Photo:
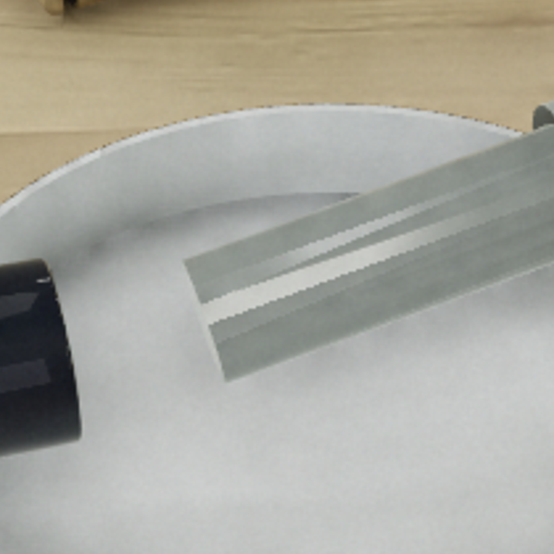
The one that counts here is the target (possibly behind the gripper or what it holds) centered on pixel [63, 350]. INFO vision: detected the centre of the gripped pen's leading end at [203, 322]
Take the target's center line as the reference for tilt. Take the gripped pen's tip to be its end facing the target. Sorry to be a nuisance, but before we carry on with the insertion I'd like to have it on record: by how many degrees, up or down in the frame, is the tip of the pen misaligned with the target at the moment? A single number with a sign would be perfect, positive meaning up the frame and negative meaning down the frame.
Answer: -9°

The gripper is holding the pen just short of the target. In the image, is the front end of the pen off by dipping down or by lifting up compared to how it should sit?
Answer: down

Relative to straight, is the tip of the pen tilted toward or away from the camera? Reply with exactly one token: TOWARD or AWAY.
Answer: AWAY

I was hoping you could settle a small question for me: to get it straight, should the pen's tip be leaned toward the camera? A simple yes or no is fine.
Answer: Yes

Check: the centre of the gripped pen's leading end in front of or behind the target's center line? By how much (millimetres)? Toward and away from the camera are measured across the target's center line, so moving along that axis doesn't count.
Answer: Unclear from this view: somewhere between 0.0 mm and 10.0 mm behind. I'd look again from closer, or from another side.

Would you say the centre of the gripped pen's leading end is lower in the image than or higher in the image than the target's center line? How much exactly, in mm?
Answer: 0.1 mm lower

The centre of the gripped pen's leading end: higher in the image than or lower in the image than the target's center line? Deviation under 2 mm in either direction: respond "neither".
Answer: neither
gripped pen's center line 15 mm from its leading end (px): [406, 247]
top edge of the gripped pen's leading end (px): [180, 260]
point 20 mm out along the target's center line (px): [351, 292]
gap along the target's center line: 10.2 mm
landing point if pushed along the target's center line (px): [58, 351]
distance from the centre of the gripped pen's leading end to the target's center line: 4.1 mm
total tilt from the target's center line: 11°
